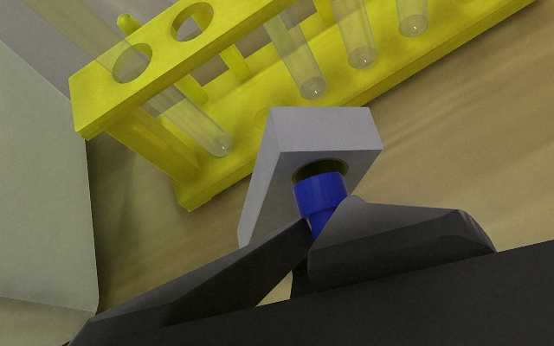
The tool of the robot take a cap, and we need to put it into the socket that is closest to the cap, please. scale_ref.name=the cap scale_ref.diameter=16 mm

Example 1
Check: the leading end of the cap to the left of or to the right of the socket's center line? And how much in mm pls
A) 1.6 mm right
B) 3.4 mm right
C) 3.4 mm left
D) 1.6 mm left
D

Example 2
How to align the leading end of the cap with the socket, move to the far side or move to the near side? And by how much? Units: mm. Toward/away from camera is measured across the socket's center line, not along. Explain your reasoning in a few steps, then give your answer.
Leading end at (316, 180), socket at (320, 174)
Gap along the axis ≈ 5.1 mm
Pushed straight in, it lands at (313, 167)
Its miss has a component of 8.4 px to the near side
Scale that way ≈ 1.53 px/mm
Offset = 8.4 / 1.53 = 5.5 mm
Answer: 5.5 mm to the far side

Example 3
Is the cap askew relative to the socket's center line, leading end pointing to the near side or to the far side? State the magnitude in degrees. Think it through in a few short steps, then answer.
If it were straight, the cap would be seen about 62° from end-on
It's seen about 78° from end-on
Its rear end leans 78 - 62 = 16° to the far side, so its leading end points to the near side
Answer: 16° to the near side
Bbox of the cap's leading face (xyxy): [291, 171, 341, 189]
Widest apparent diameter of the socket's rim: 52 px
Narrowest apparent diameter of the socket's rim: 25 px
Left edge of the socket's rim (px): (295, 180)
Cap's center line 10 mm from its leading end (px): (326, 211)
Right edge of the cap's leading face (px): (341, 173)
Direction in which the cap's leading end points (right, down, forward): [-0.26, -0.93, 0.25]
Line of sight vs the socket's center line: 61°
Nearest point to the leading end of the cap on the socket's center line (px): (323, 187)
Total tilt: 16°
